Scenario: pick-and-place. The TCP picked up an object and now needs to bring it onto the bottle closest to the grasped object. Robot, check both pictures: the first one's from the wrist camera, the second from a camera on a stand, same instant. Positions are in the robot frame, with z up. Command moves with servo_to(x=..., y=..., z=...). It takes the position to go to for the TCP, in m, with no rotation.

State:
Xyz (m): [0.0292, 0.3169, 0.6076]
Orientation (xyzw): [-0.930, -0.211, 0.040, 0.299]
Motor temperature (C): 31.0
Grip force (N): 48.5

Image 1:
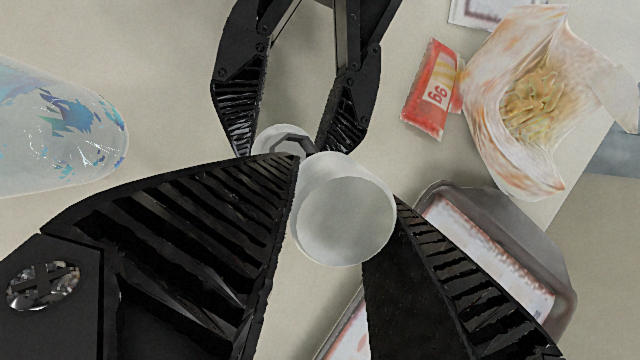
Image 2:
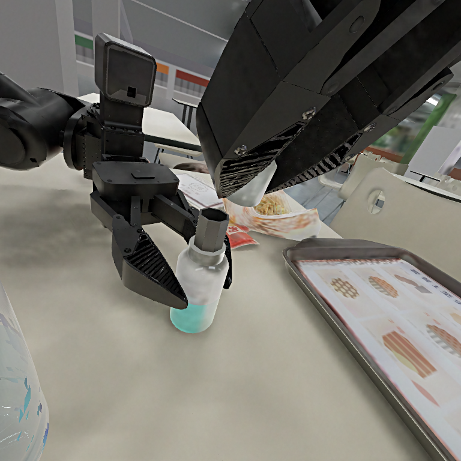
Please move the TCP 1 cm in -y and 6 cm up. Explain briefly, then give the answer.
Now at [0.0292, 0.3169, 0.6076]
Move by [0.0000, -0.0100, 0.0600]
x: 0.0292 + 0.0000 = 0.0292
y: 0.3169 - 0.0100 = 0.3069
z: 0.6076 + 0.0600 = 0.6676
Answer: servo_to(x=0.0292, y=0.3069, z=0.6676)
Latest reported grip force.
48.5 N
